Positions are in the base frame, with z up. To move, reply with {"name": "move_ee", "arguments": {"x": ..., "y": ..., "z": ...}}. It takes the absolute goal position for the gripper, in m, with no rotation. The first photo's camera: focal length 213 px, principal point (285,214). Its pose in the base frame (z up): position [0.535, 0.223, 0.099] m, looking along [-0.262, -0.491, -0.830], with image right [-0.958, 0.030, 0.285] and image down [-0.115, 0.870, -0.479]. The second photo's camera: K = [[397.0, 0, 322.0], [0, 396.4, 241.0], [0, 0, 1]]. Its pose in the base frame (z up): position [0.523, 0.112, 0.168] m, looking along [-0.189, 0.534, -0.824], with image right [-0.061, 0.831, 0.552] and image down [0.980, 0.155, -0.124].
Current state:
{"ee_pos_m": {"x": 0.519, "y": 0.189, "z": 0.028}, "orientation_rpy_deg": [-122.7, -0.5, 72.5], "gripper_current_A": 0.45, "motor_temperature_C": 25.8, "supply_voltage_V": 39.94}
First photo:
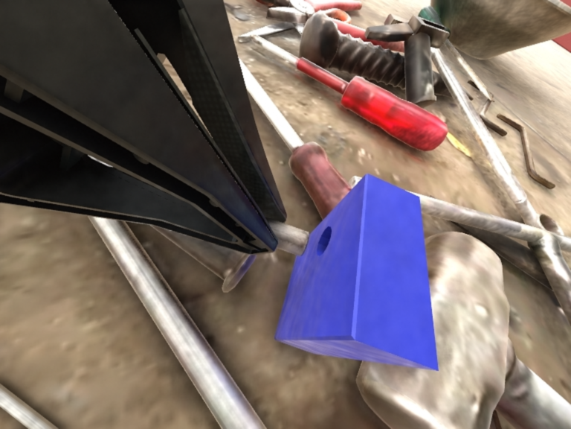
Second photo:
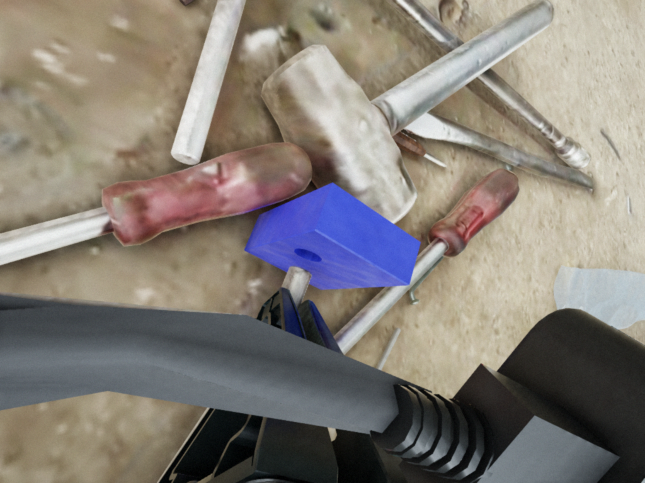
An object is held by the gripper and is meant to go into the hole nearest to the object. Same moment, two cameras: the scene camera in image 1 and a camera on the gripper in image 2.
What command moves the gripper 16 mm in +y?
{"name": "move_ee", "arguments": {"x": 0.519, "y": 0.205, "z": 0.028}}
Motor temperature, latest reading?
25.8 C
